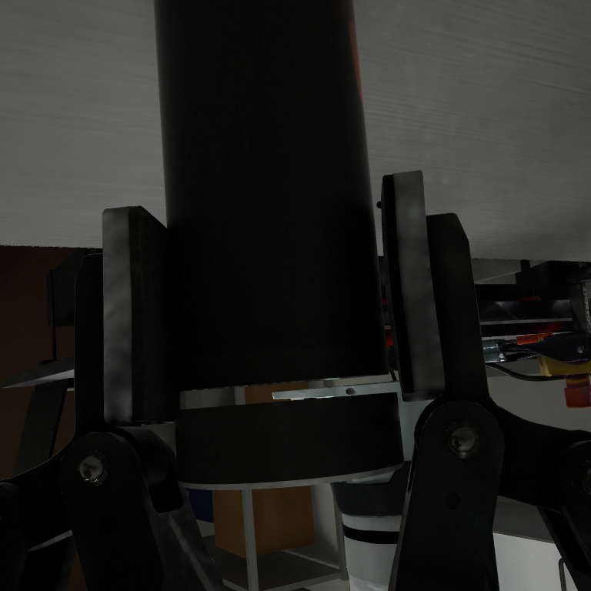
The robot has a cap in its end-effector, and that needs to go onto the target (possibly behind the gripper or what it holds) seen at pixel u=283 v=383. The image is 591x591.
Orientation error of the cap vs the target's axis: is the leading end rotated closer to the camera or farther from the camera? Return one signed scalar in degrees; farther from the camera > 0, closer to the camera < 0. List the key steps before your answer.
If it were straight, the cap would be seen about 91° from end-on
It's seen about 90° from end-on
Its rear end leans 91 - 90 = 1° closer to the camera, so its leading end points farther from the camera
So: 1

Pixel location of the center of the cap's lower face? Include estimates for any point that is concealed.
[285, 401]

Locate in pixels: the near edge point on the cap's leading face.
[286, 400]

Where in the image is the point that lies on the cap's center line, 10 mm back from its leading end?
[290, 457]

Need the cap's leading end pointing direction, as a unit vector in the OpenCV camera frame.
[-0.08, -0.99, 0.15]

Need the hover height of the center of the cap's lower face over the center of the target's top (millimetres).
3.3 mm

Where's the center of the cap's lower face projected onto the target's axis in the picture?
[284, 400]

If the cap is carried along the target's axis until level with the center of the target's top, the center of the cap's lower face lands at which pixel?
[284, 382]

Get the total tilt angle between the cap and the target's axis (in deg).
1°
